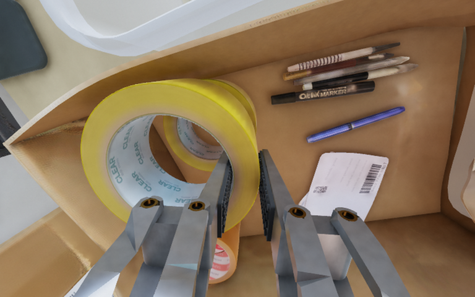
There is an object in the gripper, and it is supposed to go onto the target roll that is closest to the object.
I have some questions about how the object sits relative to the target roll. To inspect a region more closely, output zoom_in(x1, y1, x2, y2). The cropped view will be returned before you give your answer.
zoom_in(80, 10, 270, 200)
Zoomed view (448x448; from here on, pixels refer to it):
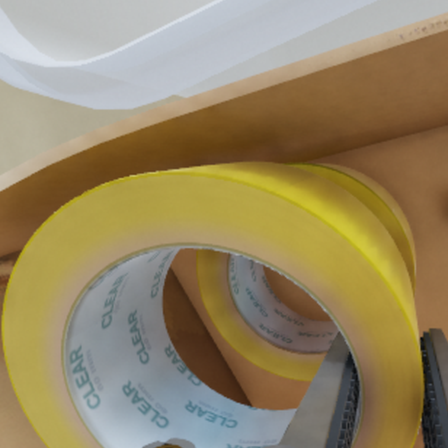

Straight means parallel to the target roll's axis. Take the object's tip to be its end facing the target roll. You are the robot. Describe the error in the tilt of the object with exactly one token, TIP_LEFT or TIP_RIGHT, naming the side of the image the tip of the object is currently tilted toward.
TIP_LEFT

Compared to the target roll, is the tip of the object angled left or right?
Left.

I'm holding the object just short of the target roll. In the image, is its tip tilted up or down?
Up

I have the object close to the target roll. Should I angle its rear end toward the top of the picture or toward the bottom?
Top

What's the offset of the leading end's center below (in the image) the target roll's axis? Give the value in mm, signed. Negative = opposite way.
-1.2

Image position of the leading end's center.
(270, 315)

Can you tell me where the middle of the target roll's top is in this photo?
(303, 282)

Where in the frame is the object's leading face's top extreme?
(254, 161)

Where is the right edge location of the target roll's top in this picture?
(416, 284)

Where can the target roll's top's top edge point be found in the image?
(296, 161)

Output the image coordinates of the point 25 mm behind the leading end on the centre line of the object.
(251, 341)

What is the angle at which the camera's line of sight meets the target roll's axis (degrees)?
20

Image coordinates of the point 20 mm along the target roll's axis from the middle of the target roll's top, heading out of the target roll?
(294, 292)

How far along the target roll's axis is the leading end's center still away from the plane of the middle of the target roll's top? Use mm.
60.1 mm

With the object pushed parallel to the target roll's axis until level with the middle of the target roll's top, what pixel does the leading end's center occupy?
(304, 280)
